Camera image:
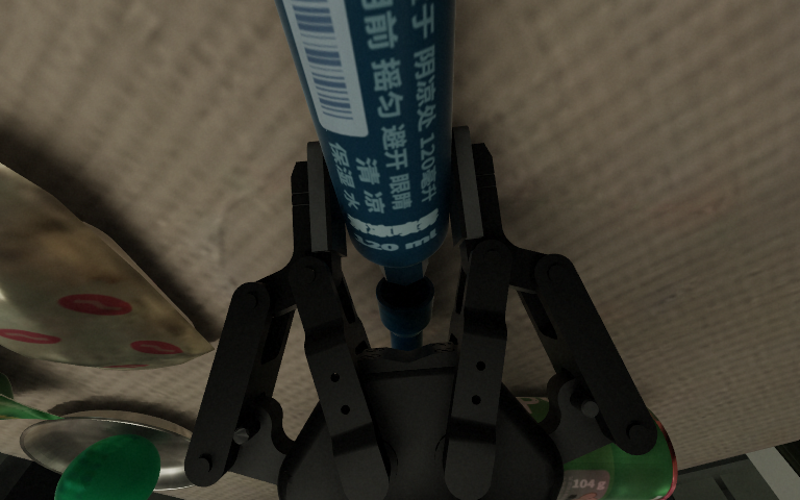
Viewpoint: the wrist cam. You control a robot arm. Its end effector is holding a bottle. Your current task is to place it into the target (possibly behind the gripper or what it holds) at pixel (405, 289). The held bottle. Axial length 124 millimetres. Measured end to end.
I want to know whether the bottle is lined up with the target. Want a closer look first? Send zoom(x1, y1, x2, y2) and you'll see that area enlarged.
zoom(300, 100, 560, 360)
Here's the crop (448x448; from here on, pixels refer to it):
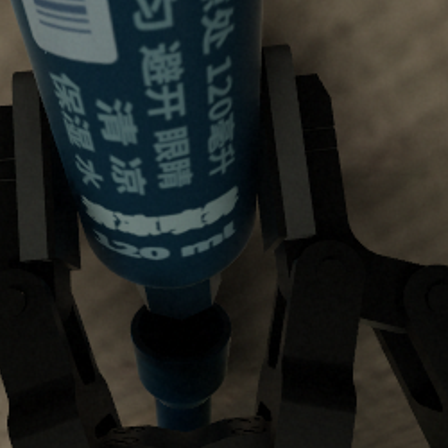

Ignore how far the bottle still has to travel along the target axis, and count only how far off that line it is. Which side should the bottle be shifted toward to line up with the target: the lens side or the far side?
the lens side

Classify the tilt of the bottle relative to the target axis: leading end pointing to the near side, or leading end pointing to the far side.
Far side

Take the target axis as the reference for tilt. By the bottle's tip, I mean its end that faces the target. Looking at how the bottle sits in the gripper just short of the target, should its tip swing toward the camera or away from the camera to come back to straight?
Its tip should swing 14° toward the camera.

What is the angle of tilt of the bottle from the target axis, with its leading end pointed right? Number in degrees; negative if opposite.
3

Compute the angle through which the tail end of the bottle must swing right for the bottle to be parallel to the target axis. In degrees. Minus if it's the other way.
3
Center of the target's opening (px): (180, 325)
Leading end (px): (179, 284)
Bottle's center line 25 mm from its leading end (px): (170, 221)
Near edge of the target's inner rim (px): (181, 357)
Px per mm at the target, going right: 3.6
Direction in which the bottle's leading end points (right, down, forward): [0.09, 0.62, 0.78]
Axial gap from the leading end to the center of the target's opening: 12.9 mm
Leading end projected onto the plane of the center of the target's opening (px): (180, 319)
